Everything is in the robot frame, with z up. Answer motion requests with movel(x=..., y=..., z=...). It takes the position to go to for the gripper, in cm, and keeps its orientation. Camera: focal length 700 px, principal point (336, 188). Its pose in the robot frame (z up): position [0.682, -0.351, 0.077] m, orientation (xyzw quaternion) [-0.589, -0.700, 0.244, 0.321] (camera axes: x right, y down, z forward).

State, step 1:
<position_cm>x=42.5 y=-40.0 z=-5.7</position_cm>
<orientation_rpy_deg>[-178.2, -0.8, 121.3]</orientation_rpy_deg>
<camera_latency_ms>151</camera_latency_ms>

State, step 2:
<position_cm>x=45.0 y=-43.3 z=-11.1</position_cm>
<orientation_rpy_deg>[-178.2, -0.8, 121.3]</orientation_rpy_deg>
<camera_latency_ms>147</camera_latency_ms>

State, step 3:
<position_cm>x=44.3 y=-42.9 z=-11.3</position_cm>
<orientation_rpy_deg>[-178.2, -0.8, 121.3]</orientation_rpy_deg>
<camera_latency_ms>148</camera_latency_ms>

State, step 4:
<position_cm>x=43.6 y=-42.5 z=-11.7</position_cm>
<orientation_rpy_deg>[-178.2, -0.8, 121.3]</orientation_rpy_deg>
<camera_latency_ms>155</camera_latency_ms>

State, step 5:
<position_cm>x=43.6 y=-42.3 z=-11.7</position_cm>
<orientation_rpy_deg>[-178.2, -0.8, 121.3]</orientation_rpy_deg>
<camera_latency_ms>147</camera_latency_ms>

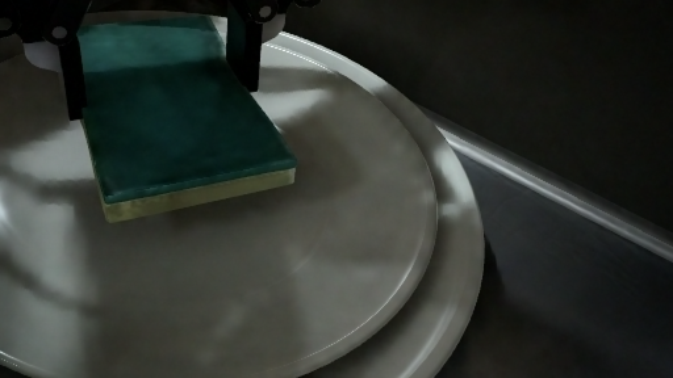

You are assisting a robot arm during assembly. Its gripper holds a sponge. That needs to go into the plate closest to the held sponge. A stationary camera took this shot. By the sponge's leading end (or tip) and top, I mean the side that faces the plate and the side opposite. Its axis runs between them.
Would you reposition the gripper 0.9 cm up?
movel(x=43.6, y=-42.3, z=-10.8)

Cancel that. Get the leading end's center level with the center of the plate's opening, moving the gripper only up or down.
movel(x=43.6, y=-42.3, z=-12.1)
